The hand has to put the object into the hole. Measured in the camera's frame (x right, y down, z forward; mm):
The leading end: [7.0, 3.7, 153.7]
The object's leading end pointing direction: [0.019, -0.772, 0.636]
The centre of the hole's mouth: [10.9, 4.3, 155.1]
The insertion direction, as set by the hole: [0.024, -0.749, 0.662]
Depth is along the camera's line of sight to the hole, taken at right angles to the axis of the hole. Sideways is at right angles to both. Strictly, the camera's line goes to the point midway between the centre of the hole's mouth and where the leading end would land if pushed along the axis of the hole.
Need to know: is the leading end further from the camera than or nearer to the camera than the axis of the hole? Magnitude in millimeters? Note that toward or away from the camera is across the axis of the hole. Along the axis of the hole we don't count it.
2 mm nearer

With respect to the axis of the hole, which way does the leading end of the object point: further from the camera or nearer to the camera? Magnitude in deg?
2° nearer

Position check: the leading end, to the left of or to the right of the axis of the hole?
Left
